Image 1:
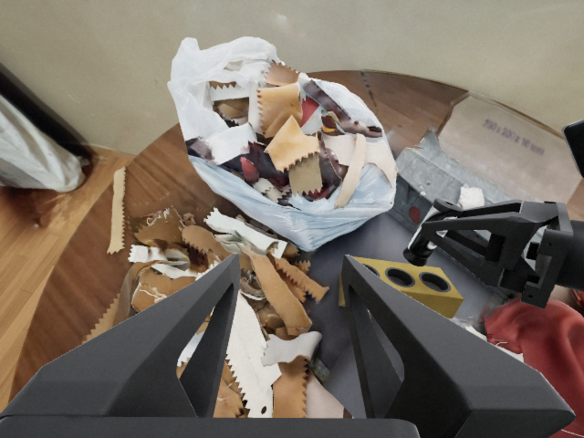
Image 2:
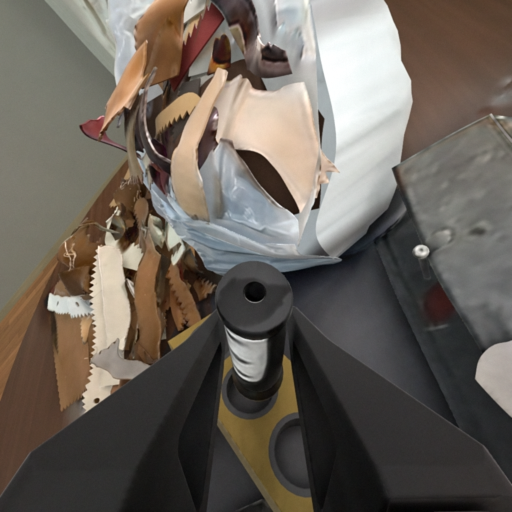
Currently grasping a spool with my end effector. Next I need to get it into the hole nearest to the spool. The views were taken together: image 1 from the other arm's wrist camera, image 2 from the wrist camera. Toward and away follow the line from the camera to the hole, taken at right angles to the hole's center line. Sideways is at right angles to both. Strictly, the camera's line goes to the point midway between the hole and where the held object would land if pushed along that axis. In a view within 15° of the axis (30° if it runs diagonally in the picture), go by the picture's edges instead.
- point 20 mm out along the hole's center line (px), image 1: (404, 265)
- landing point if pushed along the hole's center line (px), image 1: (405, 277)
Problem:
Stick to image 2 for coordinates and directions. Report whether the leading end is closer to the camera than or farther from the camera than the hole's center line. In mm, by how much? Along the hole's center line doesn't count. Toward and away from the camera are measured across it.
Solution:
closer, 6.3 mm
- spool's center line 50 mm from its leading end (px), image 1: (434, 227)
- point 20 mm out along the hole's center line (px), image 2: (249, 372)
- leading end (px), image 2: (257, 373)
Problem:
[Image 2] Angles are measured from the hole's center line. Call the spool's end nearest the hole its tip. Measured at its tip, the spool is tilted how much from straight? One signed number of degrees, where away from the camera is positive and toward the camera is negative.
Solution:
+8°
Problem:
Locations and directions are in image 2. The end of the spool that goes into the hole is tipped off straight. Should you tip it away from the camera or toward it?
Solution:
toward
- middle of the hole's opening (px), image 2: (250, 386)
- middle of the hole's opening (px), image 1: (399, 276)
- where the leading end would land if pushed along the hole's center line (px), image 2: (258, 396)
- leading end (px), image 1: (413, 258)
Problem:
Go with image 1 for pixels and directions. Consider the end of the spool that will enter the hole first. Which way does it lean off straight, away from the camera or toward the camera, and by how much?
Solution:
Away from the camera, 2°
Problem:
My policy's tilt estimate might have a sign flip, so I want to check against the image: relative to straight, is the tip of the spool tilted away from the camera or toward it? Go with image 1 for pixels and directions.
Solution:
The tip is tilted away from the camera.
